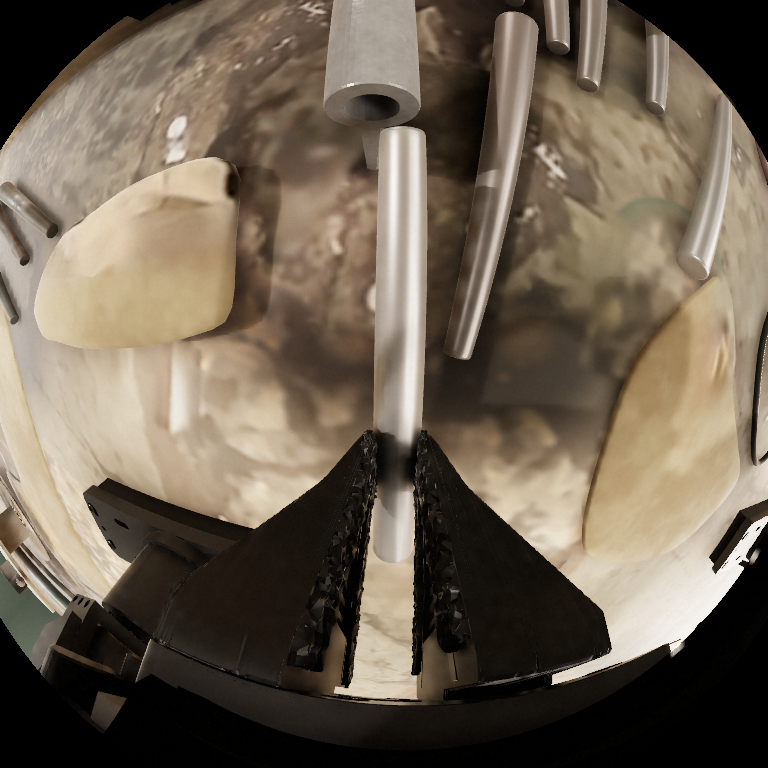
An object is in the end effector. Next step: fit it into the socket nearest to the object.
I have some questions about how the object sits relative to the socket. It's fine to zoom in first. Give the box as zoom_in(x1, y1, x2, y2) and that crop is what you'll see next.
zoom_in(270, 20, 570, 320)
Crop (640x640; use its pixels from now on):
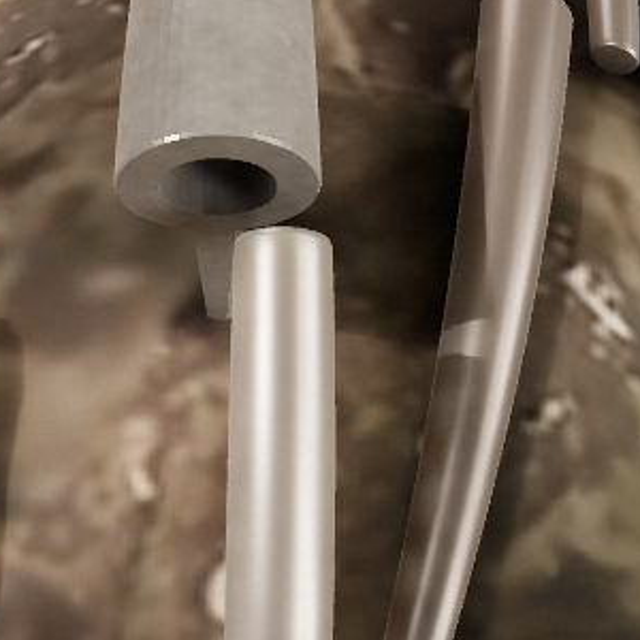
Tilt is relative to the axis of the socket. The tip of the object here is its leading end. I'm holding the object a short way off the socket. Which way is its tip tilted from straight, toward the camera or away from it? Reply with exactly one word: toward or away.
toward
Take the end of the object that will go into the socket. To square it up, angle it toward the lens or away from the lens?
Away from the lens
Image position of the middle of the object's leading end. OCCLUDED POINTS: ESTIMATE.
[283, 237]
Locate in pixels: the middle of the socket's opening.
[217, 188]
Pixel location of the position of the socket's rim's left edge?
[157, 191]
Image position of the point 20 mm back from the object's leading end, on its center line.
[282, 407]
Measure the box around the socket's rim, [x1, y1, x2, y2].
[157, 158, 278, 214]
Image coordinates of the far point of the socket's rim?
[220, 215]
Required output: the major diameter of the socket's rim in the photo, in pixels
121
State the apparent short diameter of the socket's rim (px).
56
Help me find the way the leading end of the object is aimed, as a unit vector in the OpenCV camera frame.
[0.00, -0.87, -0.50]
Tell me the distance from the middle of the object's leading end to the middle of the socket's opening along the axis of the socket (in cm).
0.68
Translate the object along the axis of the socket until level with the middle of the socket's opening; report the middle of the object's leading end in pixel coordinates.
[282, 189]
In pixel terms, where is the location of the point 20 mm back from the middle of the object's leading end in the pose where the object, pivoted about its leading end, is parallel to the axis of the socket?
[284, 402]
